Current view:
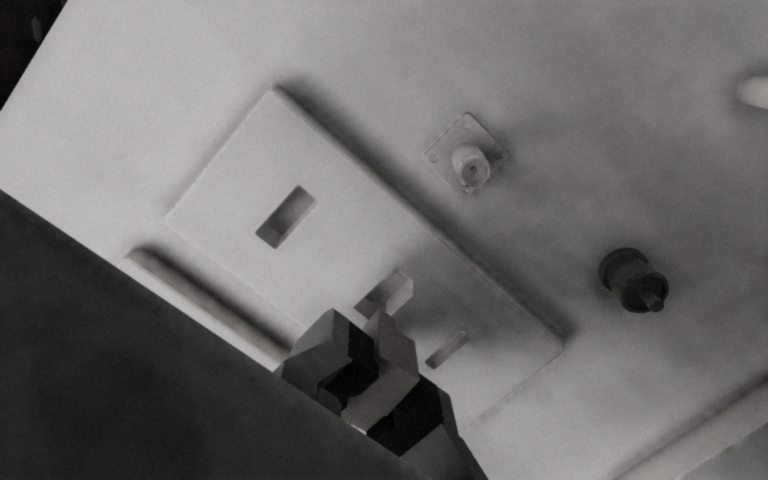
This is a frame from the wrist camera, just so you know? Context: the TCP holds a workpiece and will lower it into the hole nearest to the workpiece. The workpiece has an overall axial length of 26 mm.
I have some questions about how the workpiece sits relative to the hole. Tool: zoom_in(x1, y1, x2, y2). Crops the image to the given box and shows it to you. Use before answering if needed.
zoom_in(240, 240, 470, 470)
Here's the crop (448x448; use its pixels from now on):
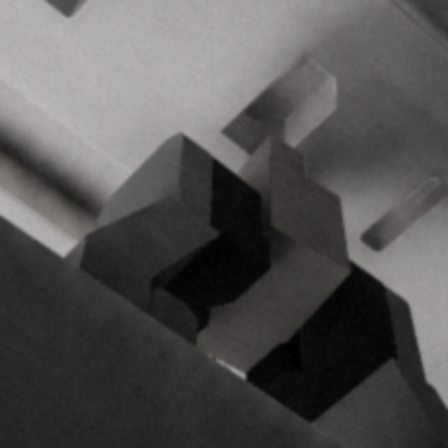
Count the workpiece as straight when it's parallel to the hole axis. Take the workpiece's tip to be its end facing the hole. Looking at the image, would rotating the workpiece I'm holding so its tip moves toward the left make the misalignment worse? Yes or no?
Yes
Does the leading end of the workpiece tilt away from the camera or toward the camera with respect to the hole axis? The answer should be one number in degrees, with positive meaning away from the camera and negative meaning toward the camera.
0
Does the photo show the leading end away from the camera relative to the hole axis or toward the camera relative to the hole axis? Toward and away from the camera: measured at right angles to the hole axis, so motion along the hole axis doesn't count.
Away
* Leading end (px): (259, 185)
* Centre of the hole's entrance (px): (285, 112)
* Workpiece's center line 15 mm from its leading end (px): (260, 249)
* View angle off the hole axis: 30°
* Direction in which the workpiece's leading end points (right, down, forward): [-0.03, -0.41, 0.91]
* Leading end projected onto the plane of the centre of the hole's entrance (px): (260, 160)
